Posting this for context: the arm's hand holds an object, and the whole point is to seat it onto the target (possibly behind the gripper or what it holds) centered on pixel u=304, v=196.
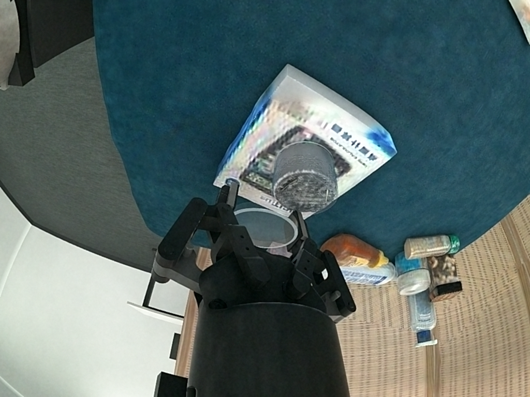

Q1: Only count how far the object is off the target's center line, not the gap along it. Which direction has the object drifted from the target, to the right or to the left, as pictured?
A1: It has drifted to the left.
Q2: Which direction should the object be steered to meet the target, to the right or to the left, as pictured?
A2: It should be steered to the right.
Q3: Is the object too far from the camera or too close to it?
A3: Too far from the camera, by 12 mm.
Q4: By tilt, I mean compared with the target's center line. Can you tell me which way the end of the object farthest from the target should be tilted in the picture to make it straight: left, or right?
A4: Right
